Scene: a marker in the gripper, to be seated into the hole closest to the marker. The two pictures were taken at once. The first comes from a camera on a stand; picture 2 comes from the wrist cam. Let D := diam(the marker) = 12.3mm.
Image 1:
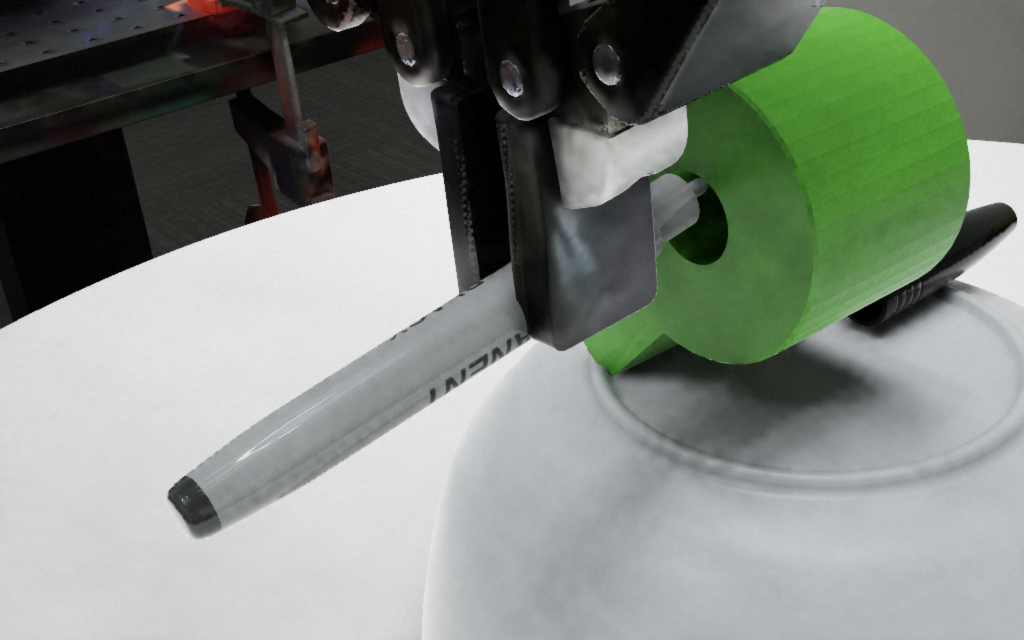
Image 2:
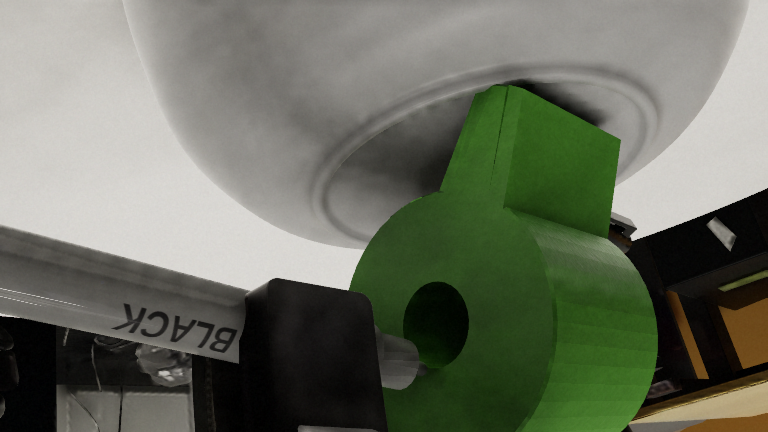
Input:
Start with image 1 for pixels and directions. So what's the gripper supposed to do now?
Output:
Swing the marker's back end 8 degrees toward the top of the picture and 3 degrees nearer to the camera, pivoting on its leading end. Move the marker 5 mm toward the bottom of the picture and 8 mm further from the camera. Then slide it straight in.
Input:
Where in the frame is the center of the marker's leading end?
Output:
(705, 182)
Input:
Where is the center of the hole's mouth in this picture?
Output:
(691, 218)
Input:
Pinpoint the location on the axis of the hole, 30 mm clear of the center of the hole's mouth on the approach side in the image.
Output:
(559, 275)
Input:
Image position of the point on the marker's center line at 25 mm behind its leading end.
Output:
(598, 250)
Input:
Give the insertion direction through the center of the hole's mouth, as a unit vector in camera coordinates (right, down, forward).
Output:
[0.78, -0.35, 0.52]
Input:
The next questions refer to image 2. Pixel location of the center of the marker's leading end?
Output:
(425, 370)
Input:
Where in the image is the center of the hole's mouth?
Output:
(434, 324)
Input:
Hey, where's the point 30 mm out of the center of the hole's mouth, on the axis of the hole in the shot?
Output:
(320, 311)
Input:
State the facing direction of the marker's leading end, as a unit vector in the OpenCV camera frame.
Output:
[0.73, 0.30, 0.61]
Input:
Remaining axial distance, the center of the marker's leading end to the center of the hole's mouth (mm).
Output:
1 mm
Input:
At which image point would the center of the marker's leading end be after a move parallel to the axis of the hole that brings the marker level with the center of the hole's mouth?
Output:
(428, 370)
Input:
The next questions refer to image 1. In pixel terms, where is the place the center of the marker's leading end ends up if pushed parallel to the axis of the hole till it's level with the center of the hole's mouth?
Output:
(708, 180)
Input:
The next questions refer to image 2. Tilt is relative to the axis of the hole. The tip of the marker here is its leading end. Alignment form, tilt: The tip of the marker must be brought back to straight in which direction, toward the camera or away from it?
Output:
The tip must be brought back 4° away from the camera.
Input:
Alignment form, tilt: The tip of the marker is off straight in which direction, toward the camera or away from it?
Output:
The tip is off straight by 4° toward the camera.
